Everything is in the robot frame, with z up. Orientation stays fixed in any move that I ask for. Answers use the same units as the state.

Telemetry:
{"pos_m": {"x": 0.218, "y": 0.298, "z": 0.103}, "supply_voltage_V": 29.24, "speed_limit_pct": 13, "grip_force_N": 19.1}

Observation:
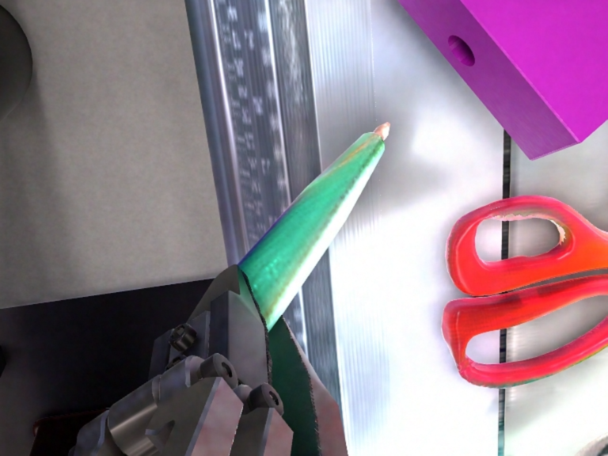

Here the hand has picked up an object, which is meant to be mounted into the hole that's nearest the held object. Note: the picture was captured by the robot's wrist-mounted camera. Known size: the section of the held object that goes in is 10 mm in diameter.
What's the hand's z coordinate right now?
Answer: 0.103 m
